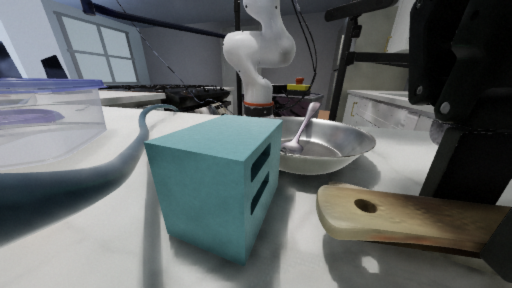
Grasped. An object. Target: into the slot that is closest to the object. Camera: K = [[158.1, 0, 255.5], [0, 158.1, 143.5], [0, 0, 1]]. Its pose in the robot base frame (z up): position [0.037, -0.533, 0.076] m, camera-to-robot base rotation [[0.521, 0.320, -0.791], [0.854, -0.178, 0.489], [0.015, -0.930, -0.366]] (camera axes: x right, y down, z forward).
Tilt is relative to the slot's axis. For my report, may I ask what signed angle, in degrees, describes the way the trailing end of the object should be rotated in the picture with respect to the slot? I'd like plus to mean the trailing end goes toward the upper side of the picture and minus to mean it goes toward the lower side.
-6°
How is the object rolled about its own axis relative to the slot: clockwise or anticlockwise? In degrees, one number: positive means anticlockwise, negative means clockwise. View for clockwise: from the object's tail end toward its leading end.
0
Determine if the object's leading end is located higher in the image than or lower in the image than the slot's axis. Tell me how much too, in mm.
1.1 mm lower
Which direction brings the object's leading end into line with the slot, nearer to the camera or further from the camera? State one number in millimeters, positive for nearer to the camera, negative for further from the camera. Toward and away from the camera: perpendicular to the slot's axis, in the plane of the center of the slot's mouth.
2.5
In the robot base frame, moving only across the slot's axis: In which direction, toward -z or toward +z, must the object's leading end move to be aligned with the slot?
+z
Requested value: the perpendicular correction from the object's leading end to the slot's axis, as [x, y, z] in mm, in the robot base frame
[0.8, -1.0, 2.4]
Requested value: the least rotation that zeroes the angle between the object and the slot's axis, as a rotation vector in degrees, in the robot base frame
[-1, 1, -8]
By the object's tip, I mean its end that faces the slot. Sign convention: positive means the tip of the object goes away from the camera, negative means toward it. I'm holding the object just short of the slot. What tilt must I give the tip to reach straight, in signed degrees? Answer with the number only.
5
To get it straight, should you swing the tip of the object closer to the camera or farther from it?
farther
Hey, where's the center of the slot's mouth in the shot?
[261, 190]
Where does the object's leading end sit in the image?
[316, 206]
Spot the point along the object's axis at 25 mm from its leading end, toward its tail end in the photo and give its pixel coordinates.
[379, 215]
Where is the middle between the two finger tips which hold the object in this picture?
[483, 234]
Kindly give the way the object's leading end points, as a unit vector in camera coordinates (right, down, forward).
[-0.98, -0.06, 0.21]
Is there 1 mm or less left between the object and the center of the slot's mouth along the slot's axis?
No
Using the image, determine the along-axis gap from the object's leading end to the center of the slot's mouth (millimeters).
26.0
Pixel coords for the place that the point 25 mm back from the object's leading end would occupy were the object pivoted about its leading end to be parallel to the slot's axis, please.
[382, 222]
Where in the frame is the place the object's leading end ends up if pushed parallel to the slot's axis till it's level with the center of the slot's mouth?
[261, 192]
